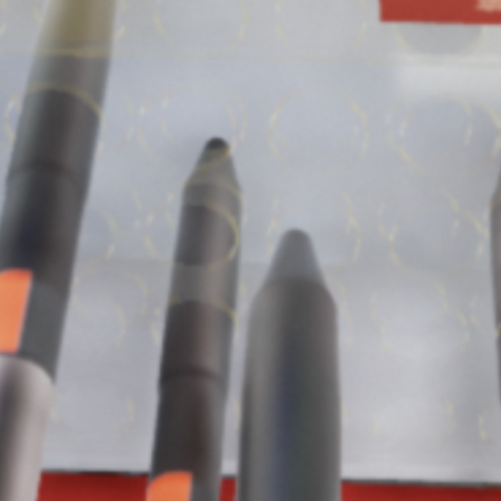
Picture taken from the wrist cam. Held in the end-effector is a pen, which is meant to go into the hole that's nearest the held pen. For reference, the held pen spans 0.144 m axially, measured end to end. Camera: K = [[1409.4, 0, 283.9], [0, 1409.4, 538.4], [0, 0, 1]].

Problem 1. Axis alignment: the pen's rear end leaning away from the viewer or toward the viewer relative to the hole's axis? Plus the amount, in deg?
1° away

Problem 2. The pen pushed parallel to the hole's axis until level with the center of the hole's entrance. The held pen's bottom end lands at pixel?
(298, 121)

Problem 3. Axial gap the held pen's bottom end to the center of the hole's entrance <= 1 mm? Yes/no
No

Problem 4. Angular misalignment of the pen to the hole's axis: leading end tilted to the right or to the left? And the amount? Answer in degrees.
0°

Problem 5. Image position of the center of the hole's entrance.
(318, 137)

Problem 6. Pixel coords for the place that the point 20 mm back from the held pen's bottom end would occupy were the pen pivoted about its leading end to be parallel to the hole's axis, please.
(291, 351)

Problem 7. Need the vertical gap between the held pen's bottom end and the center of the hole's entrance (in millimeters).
23.5

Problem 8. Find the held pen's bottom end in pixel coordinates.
(295, 236)

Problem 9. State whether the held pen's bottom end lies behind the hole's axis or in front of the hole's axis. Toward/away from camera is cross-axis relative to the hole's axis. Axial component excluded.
In front

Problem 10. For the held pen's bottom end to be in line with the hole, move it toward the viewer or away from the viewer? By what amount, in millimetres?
2.3 mm away
